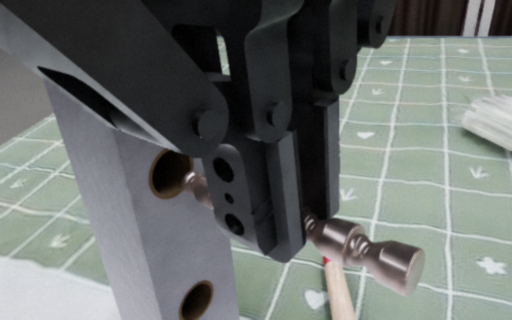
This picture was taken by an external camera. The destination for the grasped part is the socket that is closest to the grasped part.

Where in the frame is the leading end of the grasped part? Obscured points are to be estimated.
(189, 181)

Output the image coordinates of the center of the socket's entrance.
(172, 172)

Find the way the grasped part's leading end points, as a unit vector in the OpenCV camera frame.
[-0.75, -0.23, 0.62]

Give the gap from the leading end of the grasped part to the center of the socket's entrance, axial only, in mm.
6

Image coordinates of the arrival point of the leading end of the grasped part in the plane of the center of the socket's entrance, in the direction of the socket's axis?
(179, 176)

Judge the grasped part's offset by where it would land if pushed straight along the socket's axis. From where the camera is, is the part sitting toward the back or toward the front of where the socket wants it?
back

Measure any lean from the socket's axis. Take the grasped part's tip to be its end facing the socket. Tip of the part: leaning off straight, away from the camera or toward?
Away

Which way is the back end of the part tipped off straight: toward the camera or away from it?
The back end is tipped toward the camera.

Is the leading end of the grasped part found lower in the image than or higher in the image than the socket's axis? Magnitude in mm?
0 mm

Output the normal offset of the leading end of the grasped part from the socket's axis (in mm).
4
